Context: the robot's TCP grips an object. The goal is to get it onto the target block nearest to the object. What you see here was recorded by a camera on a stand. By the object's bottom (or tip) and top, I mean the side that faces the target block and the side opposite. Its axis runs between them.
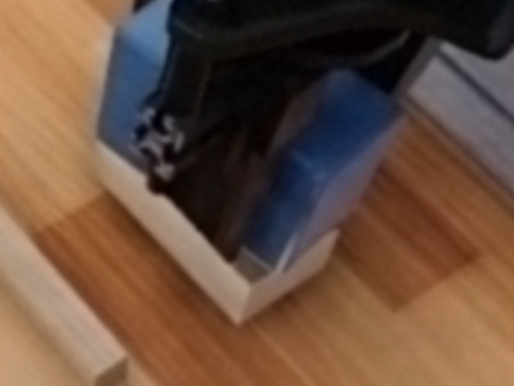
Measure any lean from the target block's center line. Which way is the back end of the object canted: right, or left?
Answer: It's canted right.
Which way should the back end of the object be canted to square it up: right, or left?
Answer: It should be canted left.
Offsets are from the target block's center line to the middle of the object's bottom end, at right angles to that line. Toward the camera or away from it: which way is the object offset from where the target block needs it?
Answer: Toward
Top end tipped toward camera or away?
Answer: away
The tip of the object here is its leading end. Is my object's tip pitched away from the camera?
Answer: No.
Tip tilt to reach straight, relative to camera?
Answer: 5° away from the camera.
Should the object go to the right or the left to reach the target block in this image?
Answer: The left
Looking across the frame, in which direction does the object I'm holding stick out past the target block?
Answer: To the right.
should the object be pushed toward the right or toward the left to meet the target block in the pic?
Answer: toward the left
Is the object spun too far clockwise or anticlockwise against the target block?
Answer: anticlockwise
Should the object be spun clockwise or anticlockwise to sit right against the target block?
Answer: clockwise
